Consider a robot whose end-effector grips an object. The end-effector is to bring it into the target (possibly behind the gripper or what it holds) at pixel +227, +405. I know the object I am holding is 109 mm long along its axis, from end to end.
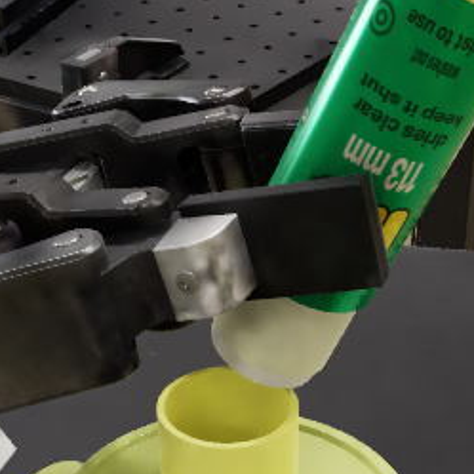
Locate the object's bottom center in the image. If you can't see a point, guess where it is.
(262, 350)
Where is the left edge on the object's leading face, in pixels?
(209, 333)
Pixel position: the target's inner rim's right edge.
(291, 404)
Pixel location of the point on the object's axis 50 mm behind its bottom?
(360, 168)
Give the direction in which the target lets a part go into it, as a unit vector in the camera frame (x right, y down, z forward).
[0.01, 0.84, 0.55]
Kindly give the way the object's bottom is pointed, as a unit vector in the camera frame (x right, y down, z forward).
[-0.38, 0.71, 0.59]
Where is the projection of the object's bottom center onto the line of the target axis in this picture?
(226, 375)
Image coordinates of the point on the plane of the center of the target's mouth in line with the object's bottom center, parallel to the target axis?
(262, 379)
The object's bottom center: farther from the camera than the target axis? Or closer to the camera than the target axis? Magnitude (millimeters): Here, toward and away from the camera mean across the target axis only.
Farther, 10 mm
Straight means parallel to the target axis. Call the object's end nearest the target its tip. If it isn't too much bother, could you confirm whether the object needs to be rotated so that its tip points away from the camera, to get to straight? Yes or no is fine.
No
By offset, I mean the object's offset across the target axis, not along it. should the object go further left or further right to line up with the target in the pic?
further left
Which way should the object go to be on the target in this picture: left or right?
left
